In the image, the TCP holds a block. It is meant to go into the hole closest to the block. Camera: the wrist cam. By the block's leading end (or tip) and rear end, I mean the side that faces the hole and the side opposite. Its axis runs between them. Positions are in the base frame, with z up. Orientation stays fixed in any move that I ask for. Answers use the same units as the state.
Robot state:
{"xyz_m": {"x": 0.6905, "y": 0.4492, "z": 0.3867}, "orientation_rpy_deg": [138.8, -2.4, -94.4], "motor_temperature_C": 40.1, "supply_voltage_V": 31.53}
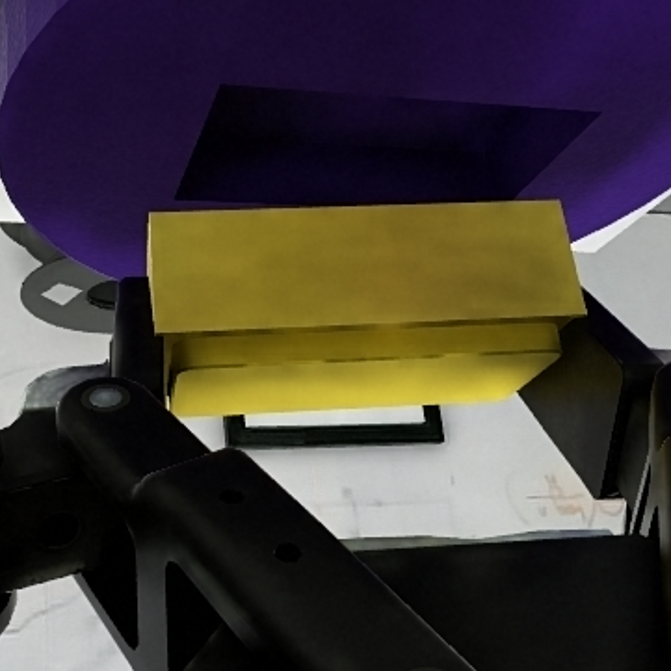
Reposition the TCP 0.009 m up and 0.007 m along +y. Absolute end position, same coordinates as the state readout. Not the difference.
{"x": 0.6905, "y": 0.4562, "z": 0.3957}

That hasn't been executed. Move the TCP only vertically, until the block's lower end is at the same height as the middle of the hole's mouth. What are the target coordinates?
{"x": 0.6905, "y": 0.4492, "z": 0.3690}
